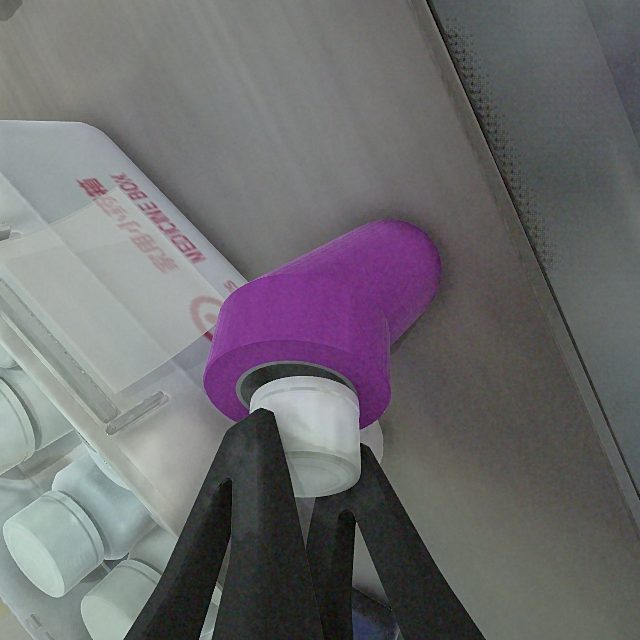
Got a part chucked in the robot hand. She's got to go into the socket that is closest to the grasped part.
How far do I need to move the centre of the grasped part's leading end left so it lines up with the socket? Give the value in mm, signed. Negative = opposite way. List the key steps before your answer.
Leading end at (304, 405), socket at (296, 396)
Gap along the axis ≈ 1.4 mm
Pushed straight in, it lands at (305, 401)
Its miss has a component of 9.2 px right
Scale that way ≈ 4.13 px/mm
Offset = 9.2 / 4.13 = 2.2 mm
So: 2.2

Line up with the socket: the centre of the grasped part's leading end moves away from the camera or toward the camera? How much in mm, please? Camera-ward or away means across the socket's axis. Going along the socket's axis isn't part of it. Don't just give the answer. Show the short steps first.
Leading end at (304, 405), socket at (296, 396)
Gap along the axis ≈ 1.4 mm
Pushed straight in, it lands at (305, 401)
Its miss has a component of 4.1 px away from the camera
Scale that way ≈ 2.15 px/mm
Offset = 4.1 / 2.15 = 1.9 mm
So: toward, 1.9 mm

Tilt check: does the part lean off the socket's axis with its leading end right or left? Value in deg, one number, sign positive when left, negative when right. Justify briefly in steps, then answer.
Leading end at (304, 405)
10 mm back along its center line: (303, 444)
If it were straight, that would be at (301, 443)
The difference has a component of 2.6 px right
At about 4.35 px/mm, that's 2.6 / 4.35 = 0.6 mm
Its tail end leans asin(0.6 / 10) = 3° that way, so its leading end points left
So: 3
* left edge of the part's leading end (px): (250, 403)
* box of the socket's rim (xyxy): [240, 363, 353, 423]
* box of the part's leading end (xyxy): [250, 375, 358, 431]
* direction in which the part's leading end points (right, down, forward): [0.00, -0.77, 0.64]
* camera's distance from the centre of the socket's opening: 12.7 cm
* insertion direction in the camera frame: [0.06, -0.77, 0.64]
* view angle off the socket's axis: 59°
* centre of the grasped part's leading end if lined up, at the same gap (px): (296, 401)
